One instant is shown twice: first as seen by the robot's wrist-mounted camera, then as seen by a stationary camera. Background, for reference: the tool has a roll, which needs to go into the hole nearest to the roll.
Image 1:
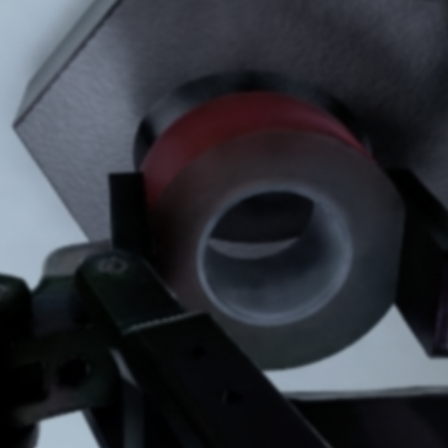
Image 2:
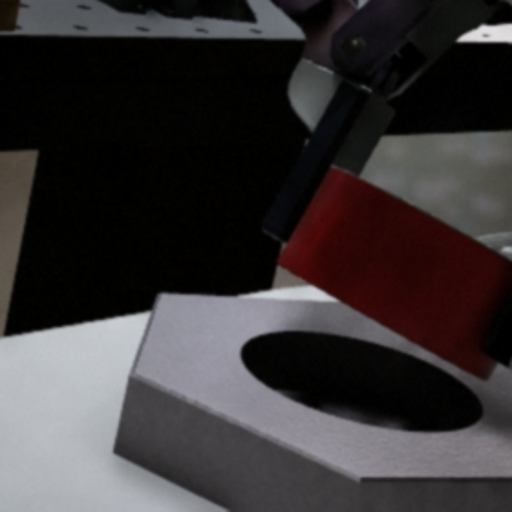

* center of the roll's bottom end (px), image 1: [252, 202]
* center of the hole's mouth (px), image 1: [249, 164]
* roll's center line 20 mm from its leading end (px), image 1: [271, 245]
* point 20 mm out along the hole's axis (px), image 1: [248, 226]
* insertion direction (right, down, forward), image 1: [0.14, -0.64, 0.75]
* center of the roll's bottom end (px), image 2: [380, 323]
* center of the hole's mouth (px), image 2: [361, 379]
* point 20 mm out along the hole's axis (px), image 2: [382, 293]
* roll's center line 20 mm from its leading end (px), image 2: [425, 242]
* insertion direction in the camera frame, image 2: [-0.19, 0.94, 0.28]
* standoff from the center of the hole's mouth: 13.4 mm
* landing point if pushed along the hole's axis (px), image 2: [366, 379]
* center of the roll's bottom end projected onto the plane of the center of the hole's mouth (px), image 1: [253, 162]
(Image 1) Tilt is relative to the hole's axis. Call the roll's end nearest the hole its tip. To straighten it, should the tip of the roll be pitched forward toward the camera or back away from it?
The tip should be pitched forward toward the camera.
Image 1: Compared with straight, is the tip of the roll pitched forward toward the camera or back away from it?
The tip is pitched back away from the camera.
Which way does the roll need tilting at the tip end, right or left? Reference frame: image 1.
Right
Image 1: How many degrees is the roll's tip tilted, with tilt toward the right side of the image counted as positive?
-10°
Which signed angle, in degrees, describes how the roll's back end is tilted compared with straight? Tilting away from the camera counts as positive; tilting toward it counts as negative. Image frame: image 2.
+17°
